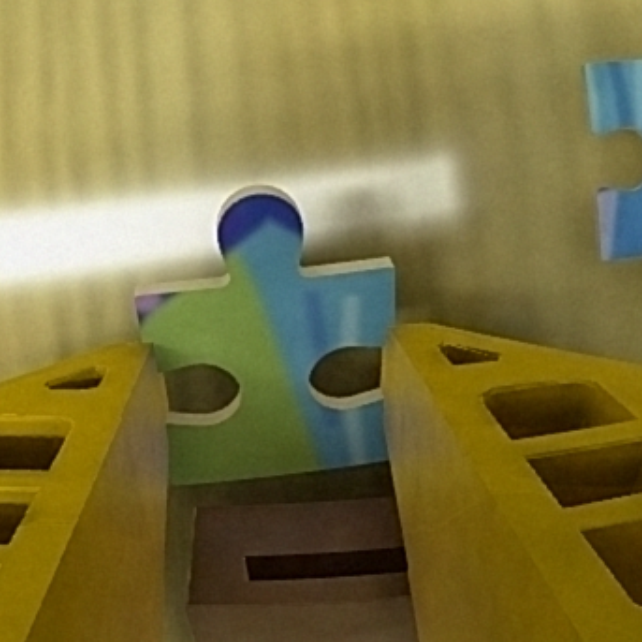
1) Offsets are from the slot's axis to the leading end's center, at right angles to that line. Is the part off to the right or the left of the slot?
It's off to the left.
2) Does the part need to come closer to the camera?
Yes.
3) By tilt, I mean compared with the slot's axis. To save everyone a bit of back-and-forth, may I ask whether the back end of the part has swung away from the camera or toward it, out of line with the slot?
Away
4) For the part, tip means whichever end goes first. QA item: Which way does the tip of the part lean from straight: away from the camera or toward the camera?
The tip leans 5° toward the camera.
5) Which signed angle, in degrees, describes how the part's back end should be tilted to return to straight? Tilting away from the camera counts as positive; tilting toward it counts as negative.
-5°
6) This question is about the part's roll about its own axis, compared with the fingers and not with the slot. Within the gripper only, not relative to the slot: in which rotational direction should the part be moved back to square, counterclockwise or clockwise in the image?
Clockwise
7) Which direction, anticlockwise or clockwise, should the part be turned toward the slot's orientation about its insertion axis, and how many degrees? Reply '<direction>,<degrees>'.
clockwise,6
